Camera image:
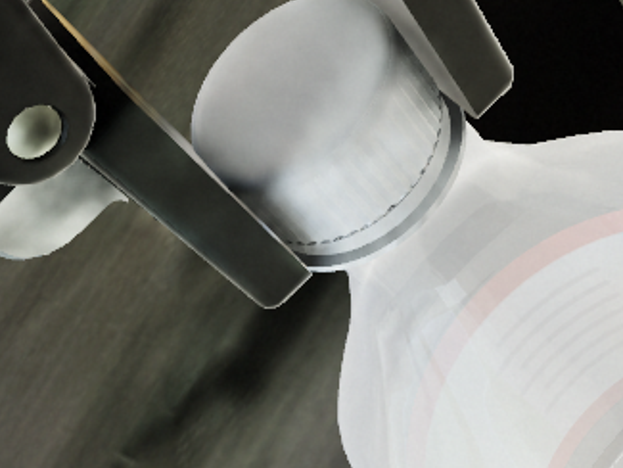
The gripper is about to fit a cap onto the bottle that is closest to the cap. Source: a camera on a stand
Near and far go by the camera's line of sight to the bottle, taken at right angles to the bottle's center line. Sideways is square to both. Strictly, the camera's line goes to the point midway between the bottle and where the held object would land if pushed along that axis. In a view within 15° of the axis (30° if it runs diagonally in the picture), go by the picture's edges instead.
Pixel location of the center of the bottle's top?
[422, 215]
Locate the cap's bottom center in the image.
[358, 169]
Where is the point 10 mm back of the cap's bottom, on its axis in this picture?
[315, 119]
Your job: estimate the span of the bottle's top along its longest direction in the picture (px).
198
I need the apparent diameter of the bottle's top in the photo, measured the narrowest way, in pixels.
126
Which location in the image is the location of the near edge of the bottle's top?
[470, 263]
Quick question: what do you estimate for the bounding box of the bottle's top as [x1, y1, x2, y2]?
[342, 133, 510, 299]
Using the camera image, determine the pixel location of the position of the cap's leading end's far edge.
[303, 112]
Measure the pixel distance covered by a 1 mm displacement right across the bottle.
8.4
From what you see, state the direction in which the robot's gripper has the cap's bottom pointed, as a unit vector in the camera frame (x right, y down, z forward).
[0.53, 0.43, 0.73]
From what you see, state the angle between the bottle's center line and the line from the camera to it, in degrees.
50
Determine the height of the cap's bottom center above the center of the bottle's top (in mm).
12
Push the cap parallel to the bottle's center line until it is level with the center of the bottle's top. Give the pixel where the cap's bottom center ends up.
[414, 225]
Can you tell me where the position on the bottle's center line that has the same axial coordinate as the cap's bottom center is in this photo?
[366, 158]
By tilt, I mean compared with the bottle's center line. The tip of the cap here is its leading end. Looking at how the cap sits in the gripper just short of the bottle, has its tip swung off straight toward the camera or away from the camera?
Its tip has swung 7° away from the camera.
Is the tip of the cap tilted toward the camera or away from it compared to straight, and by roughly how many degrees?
Away from the camera, 7°
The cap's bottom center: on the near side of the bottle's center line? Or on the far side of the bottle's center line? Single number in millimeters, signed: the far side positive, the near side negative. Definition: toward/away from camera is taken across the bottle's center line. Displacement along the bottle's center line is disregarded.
0
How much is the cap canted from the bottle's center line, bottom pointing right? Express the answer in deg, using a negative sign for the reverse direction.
-3
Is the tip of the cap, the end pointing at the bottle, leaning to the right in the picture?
No
